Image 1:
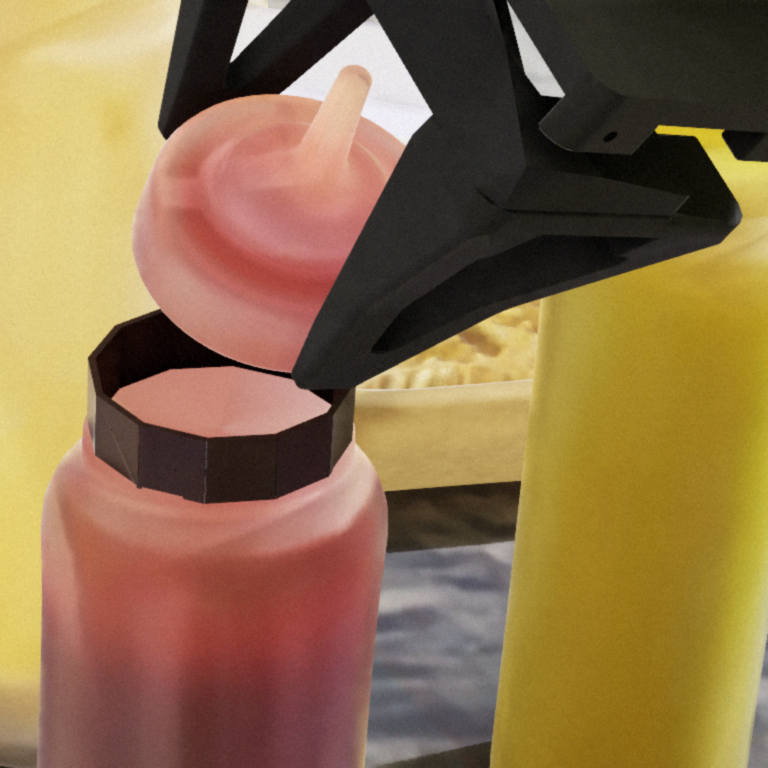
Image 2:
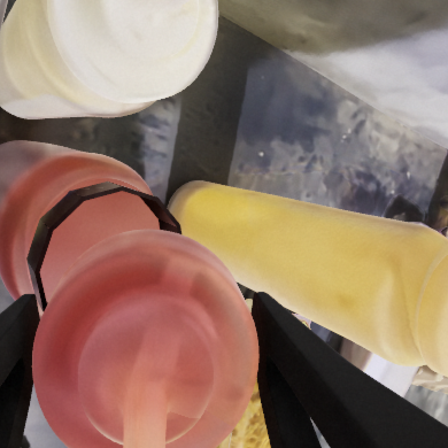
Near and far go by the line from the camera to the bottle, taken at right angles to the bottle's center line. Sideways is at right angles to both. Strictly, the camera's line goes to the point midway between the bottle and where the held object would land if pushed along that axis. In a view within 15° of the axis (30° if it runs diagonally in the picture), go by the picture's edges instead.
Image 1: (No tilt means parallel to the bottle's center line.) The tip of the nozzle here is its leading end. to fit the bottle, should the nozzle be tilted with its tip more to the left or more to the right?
right
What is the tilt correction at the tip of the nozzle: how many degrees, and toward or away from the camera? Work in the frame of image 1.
23.2° toward the camera
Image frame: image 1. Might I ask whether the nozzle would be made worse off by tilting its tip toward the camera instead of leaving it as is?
No
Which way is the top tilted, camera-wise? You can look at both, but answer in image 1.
Toward the camera.
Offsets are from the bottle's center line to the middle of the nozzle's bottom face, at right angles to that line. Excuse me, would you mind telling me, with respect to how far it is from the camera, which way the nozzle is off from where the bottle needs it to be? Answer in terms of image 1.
Too far from the camera
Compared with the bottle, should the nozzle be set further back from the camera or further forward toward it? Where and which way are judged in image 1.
Further forward
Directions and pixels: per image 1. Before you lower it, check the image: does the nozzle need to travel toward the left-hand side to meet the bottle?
Yes
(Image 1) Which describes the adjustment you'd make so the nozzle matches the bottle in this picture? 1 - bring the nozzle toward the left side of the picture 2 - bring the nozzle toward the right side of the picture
1
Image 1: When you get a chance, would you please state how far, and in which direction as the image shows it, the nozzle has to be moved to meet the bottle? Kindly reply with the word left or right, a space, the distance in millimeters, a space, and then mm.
left 10 mm
